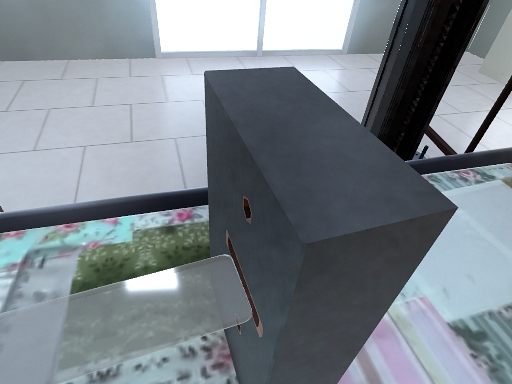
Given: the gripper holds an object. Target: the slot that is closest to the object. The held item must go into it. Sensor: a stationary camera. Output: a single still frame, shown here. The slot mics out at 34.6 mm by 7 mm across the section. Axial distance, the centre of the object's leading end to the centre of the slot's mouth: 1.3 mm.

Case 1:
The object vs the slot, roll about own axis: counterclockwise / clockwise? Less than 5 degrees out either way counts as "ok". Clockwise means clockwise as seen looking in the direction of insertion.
counterclockwise
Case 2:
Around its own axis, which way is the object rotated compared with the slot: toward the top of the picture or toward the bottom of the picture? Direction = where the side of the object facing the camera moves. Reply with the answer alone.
up
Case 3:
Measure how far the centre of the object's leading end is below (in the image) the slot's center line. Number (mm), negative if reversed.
1.3
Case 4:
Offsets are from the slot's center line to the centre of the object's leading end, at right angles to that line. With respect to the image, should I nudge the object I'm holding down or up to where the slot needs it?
up
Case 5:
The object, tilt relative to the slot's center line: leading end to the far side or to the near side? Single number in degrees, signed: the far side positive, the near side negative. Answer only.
-5
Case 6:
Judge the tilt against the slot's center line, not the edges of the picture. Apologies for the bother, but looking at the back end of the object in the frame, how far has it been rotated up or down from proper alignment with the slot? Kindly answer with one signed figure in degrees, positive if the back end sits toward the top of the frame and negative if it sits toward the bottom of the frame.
-2°
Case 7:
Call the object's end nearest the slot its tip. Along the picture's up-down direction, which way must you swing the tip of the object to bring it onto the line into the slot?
Downward
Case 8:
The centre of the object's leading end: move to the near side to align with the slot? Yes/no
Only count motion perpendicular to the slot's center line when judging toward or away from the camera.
no
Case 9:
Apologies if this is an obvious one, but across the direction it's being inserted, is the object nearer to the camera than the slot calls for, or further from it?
nearer
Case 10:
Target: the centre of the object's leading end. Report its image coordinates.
(241, 282)
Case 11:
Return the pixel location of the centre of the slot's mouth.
(241, 278)
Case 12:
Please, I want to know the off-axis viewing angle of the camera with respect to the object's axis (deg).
83
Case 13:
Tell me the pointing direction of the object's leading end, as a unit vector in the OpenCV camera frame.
[0.95, -0.21, 0.23]
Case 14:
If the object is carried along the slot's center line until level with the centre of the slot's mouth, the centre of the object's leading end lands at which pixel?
(245, 281)
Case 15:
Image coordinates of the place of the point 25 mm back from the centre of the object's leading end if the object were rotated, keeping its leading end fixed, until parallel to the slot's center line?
(162, 302)
